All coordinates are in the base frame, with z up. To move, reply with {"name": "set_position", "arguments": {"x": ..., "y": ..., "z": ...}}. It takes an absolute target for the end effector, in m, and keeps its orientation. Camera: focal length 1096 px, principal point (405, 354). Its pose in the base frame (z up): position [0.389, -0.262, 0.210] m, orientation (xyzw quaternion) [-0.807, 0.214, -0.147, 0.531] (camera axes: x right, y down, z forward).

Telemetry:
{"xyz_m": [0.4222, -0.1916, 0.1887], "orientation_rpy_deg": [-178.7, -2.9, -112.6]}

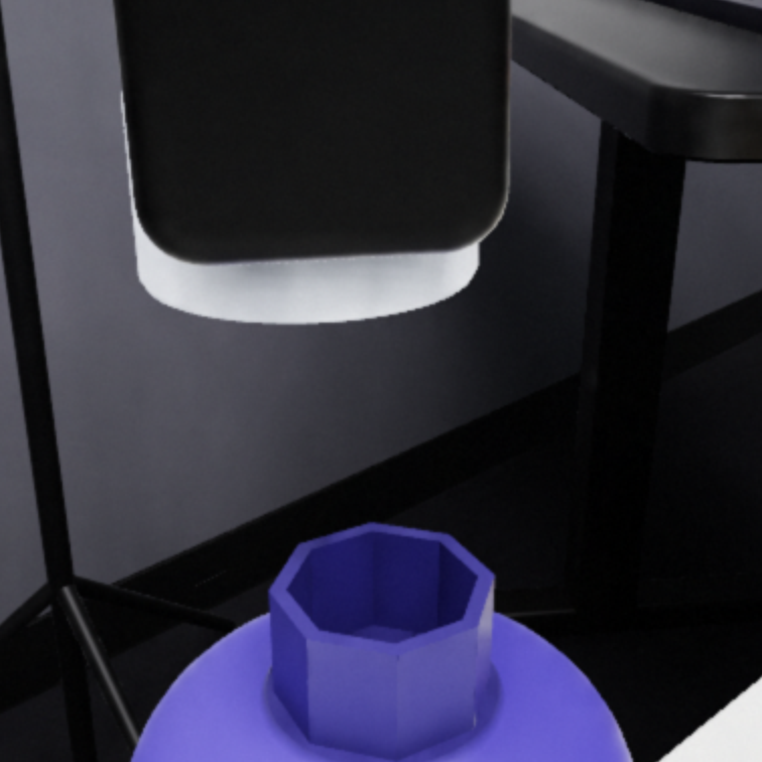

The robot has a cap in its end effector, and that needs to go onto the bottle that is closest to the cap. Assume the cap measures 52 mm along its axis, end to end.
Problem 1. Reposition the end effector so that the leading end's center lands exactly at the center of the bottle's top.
{"name": "set_position", "arguments": {"x": 0.4284, "y": -0.1921, "z": 0.1591}}

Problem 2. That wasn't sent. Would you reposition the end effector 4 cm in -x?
{"name": "set_position", "arguments": {"x": 0.3822, "y": -0.1916, "z": 0.1887}}
